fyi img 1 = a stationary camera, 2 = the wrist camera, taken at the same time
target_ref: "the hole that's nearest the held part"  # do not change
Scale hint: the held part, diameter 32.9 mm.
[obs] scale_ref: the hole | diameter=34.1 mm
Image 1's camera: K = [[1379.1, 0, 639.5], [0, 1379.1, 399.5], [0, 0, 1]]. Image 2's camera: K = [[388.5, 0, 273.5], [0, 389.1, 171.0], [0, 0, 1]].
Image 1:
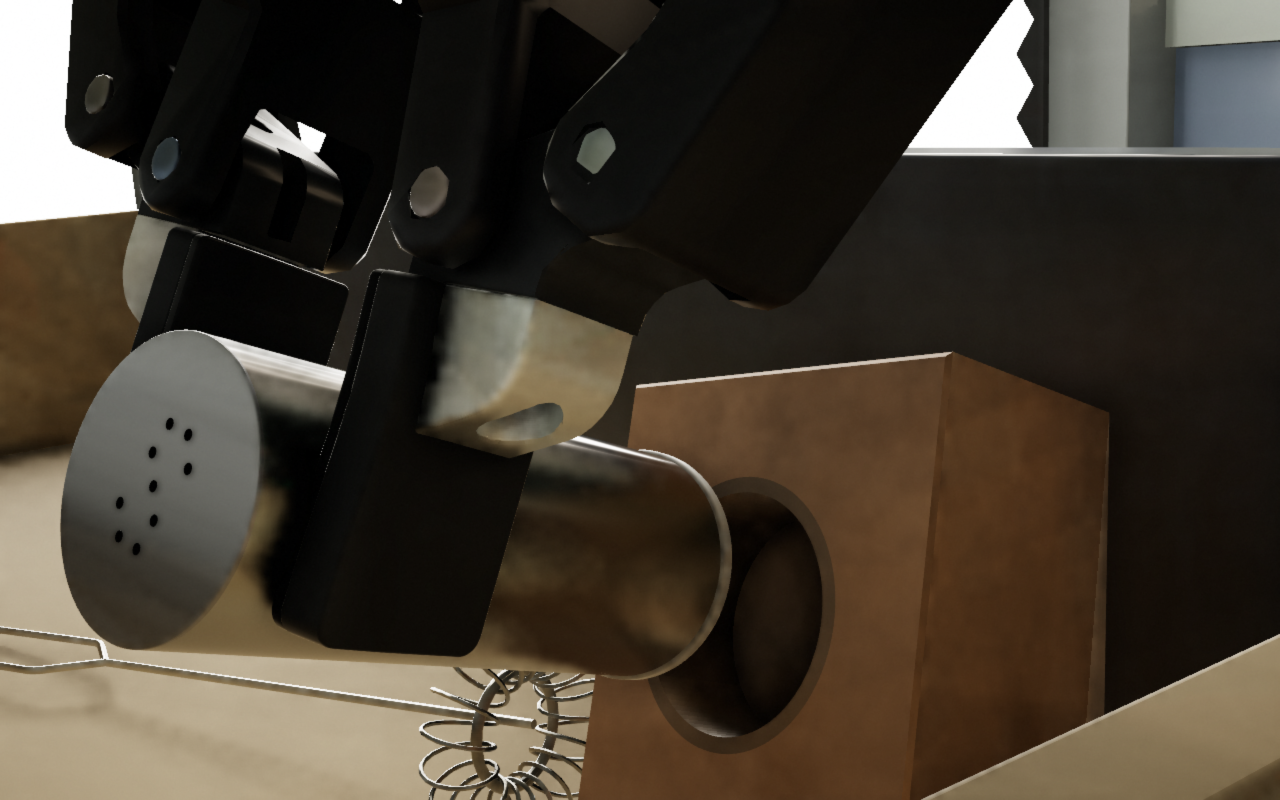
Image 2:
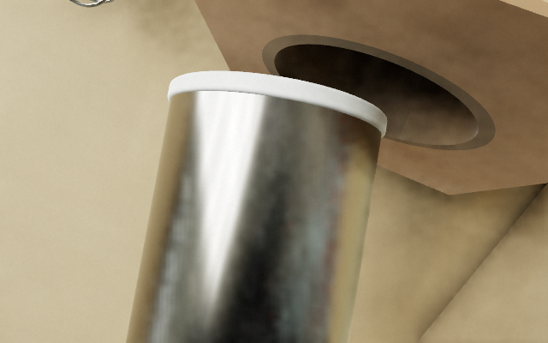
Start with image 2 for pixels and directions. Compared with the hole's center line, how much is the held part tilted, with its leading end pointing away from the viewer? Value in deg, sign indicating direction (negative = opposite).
-1.2

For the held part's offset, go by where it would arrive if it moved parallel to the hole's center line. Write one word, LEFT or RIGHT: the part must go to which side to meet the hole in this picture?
RIGHT

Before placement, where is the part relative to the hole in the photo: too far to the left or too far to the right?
It's too far to the left.

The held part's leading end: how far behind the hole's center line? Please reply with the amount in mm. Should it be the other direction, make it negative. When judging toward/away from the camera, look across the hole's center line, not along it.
-4

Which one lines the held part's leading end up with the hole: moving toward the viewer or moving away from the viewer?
Away

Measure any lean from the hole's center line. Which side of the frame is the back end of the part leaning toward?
Right

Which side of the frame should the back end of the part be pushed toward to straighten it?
Left
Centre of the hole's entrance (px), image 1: (731, 612)
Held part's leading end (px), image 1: (636, 564)
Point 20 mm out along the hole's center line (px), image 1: (620, 592)
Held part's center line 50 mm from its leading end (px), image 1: (379, 519)
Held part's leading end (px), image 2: (278, 107)
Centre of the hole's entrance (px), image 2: (368, 101)
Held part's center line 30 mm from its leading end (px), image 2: (245, 302)
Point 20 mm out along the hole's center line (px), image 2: (320, 212)
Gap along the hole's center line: 8 mm
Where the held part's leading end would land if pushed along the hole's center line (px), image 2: (298, 62)
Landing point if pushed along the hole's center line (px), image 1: (677, 572)
